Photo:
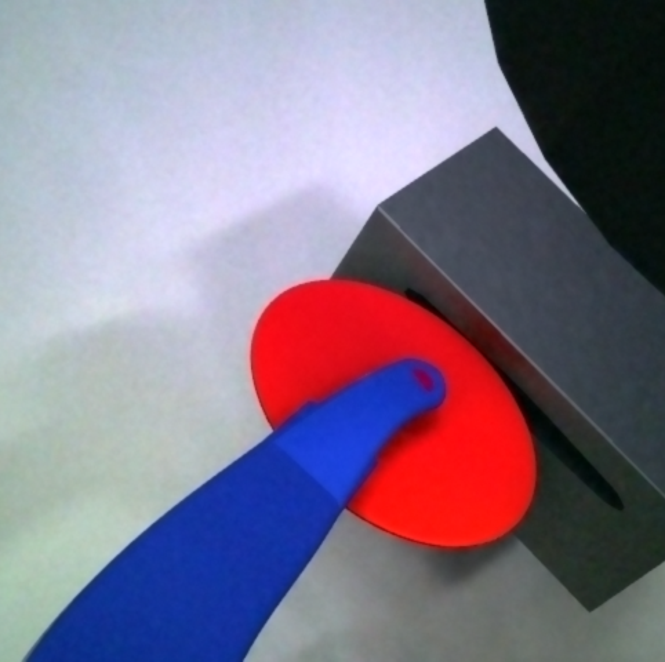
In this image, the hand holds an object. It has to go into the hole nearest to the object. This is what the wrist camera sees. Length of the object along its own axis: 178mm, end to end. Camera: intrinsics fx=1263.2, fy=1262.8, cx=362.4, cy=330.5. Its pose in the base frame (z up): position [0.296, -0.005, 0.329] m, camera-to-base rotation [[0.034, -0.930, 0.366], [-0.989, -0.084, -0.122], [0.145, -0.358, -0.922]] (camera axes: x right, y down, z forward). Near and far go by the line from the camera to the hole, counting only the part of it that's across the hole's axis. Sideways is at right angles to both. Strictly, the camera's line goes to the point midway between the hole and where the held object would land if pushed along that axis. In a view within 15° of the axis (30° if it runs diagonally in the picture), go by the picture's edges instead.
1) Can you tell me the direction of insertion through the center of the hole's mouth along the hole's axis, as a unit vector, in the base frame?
[0.69, -0.65, -0.33]
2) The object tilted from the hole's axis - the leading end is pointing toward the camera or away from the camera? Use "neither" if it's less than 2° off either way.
Away
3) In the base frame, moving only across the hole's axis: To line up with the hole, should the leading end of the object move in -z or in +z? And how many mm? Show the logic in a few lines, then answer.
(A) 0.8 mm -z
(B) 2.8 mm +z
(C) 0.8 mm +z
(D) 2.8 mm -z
Move down in the image ≈ 18.8 mm, along [-0.71, -0.70, -0.10]
Move away from the camera ≈ 1.0 mm, along [-0.16, 0.30, -0.94]
z: 18.8 × -0.1 + 1.0 × -0.94 = -2.8 mm
So: D
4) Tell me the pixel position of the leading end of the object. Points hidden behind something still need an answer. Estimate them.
(451, 328)
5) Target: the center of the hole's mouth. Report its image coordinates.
(512, 397)
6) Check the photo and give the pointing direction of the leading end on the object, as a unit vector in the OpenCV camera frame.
[0.38, -0.47, 0.80]
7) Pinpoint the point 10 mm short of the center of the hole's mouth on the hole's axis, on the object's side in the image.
(485, 422)
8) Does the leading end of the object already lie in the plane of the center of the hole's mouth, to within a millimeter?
Yes
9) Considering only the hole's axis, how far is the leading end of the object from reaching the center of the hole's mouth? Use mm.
1.0 mm
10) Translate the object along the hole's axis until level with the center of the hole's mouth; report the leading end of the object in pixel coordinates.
(453, 325)
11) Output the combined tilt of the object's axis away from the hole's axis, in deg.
17°
